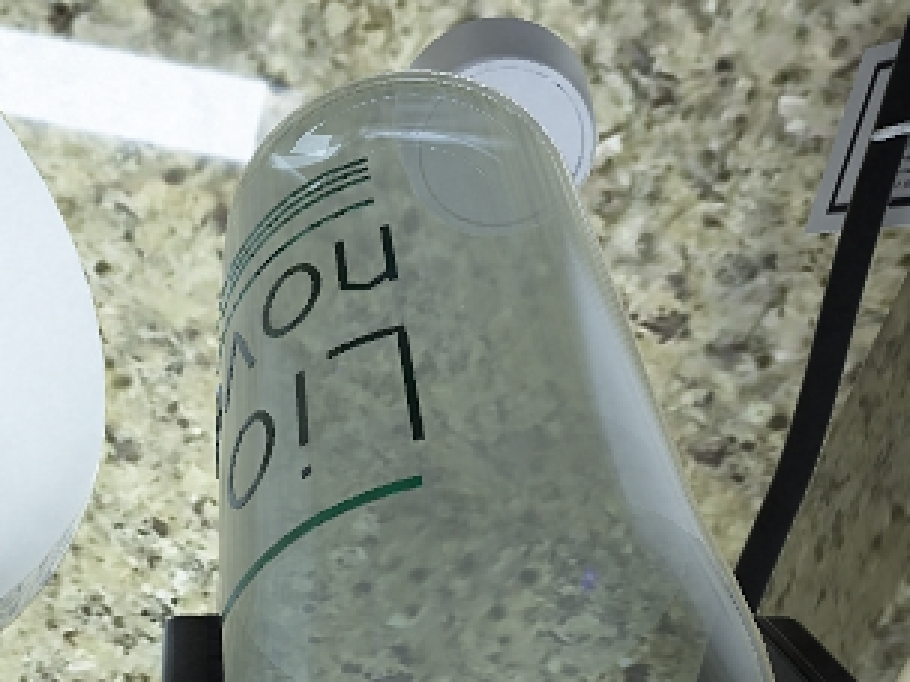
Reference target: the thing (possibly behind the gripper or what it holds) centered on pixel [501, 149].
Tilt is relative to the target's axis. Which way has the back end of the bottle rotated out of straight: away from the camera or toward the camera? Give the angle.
Away from the camera, 11°
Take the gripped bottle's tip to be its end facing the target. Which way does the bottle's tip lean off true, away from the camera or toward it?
Toward
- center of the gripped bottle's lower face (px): [397, 225]
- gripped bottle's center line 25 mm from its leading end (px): [412, 314]
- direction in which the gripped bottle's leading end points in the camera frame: [0.01, -0.69, 0.72]
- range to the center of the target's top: 27.3 cm
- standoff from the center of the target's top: 31.5 mm
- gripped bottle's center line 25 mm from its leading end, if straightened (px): [405, 287]
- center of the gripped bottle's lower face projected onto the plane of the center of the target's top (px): [388, 162]
